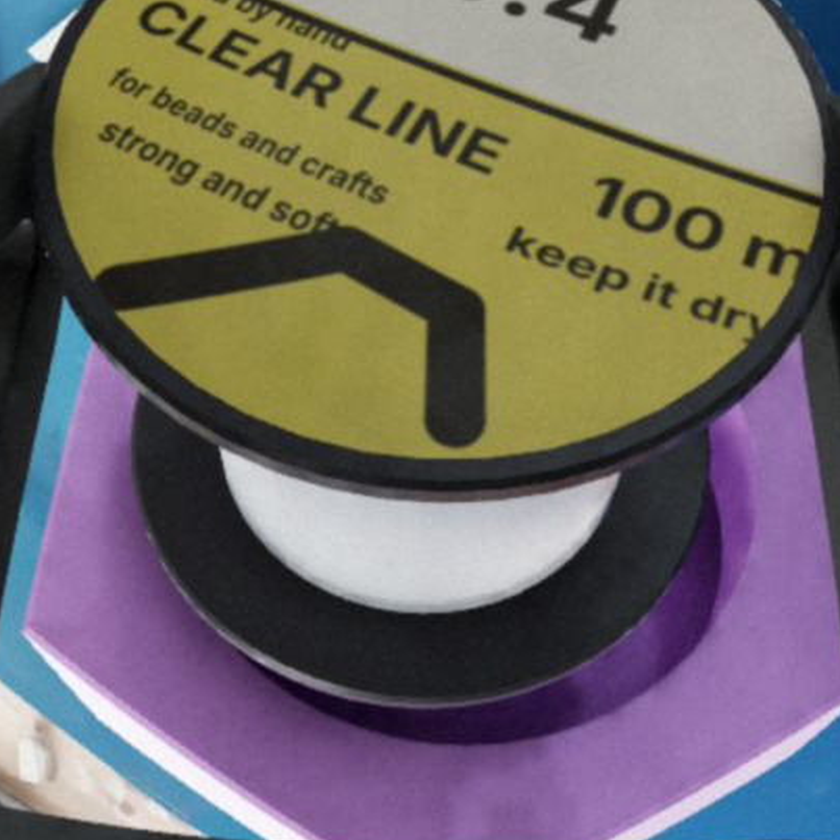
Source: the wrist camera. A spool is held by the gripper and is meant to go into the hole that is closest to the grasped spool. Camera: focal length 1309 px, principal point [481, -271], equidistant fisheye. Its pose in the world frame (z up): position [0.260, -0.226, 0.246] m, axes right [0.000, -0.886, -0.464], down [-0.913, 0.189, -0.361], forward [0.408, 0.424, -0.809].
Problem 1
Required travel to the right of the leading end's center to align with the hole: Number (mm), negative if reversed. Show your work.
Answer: Leading end at [421, 441], hole at [463, 467]
Gap along the axis ≈ 7.5 mm
Pushed straight in, it lands at [420, 465]
Its miss has a component of 42.9 px to the left
Scale that way ≈ 8.14 px/mm
Offset = 42.9 / 8.14 = 5.3 mm
So: 5.3
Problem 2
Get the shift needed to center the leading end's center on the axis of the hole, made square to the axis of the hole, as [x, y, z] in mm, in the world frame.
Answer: [-0.1, -4.6, -2.6]
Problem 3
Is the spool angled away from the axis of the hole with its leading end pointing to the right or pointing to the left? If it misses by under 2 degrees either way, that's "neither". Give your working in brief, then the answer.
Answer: Leading end at [421, 441]
50 mm back along its center line: [435, 203]
If it were straight, that would be at [425, 207]
The difference has a component of 10.0 px to the right
At about 11.18 px/mm, that's 10.0 / 11.18 = 0.9 mm
Its back end leans asin(0.9 / 50) = 1° that way, so its leading end points to the left
So: neither
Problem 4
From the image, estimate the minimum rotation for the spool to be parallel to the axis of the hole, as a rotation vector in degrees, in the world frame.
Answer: [-1, -1, 0]
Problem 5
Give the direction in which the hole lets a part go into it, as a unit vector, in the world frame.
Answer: [-0.53, 0.43, -0.73]
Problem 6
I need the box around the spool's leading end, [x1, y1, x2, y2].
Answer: [135, 217, 705, 709]
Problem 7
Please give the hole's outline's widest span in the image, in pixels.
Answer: 590 px
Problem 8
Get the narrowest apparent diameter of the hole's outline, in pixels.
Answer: 509 px
